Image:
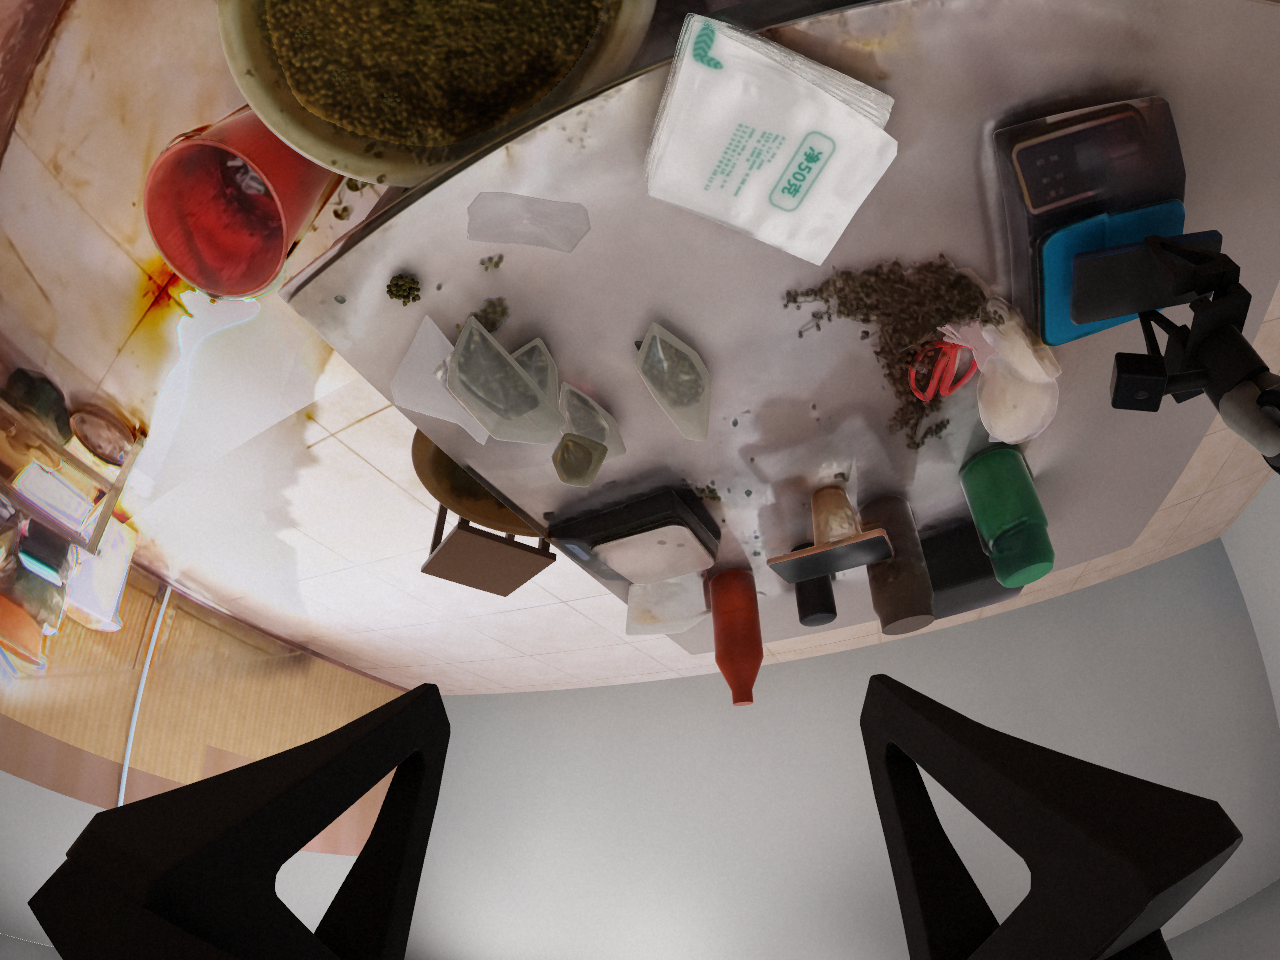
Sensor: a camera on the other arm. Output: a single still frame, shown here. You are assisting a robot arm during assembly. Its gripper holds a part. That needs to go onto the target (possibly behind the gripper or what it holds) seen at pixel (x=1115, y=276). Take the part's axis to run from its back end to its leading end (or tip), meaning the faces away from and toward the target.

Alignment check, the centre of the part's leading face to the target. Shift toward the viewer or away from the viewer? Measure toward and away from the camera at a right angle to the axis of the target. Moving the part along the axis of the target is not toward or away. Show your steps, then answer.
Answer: Leading end at (1146, 273), target at (1115, 276)
Gap along the axis ≈ 29.2 mm
Pushed straight on, it lands at (1128, 254)
Its miss has a component of 6.0 px toward the viewer
Scale that way ≈ 0.64 px/mm
Offset = 6.0 / 0.64 = 9.4 mm
Answer: away
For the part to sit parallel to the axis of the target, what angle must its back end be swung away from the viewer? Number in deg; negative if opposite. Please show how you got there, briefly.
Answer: If it were straight, the part would be seen about 56° from end-on
It's seen about 48° from end-on
Its back end leans 56 - 48 = 8° toward the viewer, so its leading end points away from the viewer
Answer: 8
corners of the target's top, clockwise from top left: (1040, 239), (1188, 196), (1170, 308), (1040, 353)
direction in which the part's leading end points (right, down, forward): [0.13, -0.83, 0.55]
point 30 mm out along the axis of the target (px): (1133, 297)
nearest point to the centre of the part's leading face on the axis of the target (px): (1132, 296)
